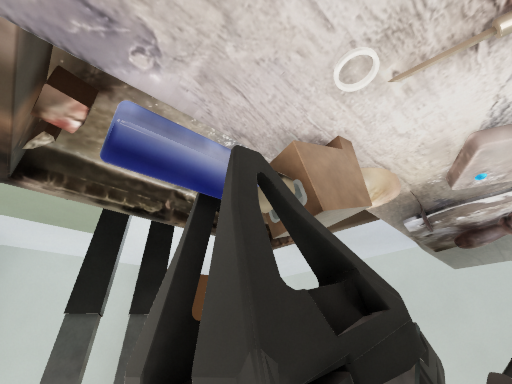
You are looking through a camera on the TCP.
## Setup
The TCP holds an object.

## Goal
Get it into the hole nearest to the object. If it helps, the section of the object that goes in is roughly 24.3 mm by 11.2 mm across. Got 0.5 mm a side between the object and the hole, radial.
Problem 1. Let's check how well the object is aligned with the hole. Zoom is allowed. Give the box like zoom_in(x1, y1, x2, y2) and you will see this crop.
zoom_in(90, 50, 350, 310)
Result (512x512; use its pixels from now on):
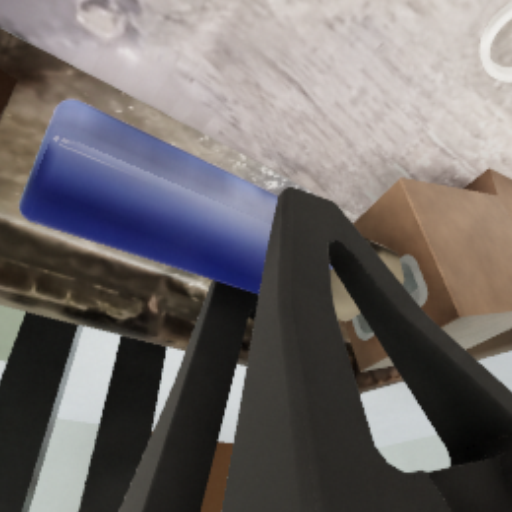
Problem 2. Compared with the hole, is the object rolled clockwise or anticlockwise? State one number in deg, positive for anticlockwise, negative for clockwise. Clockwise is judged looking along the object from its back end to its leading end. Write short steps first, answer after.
Across its leading end, its midline runs from x=344, y=308 to x=404, y=266
Matched to the hole, that would run from x=344, y=306 to x=405, y=268
So it's rolled about 4° anticlockwise
Answer: 4
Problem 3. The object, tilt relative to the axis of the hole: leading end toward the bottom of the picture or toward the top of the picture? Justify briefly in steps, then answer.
Leading end at x=373, y=288
50 mm back along its center line: x=201, y=218
If it were straight, that would be at x=192, y=294
The difference has a component of 76.8 px toward the top of the picture
At about 4.91 px/mm, that's 76.8 / 4.91 = 15.6 mm
Its back end leans asin(15.6 / 50) = 18° that way, so its leading end points toward the bottom of the picture
Answer: down
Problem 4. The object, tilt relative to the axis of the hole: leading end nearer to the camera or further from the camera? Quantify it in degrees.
0 degrees
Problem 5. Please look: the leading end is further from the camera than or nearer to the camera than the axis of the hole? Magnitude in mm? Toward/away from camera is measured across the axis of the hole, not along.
0.9 mm nearer
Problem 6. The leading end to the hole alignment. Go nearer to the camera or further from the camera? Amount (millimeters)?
0.9 mm further
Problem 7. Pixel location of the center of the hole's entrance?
x=383, y=299
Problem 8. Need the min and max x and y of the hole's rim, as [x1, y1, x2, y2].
[353, 262, 419, 333]
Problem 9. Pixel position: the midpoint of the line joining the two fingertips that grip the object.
x=275, y=230
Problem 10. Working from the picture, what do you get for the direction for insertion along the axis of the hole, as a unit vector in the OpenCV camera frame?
[0.79, -0.01, 0.62]
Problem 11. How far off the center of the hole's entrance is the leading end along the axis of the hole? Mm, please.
4.8 mm
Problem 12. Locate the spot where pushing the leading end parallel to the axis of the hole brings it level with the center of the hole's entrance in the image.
x=385, y=288
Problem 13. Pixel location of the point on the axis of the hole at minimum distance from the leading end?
x=371, y=300
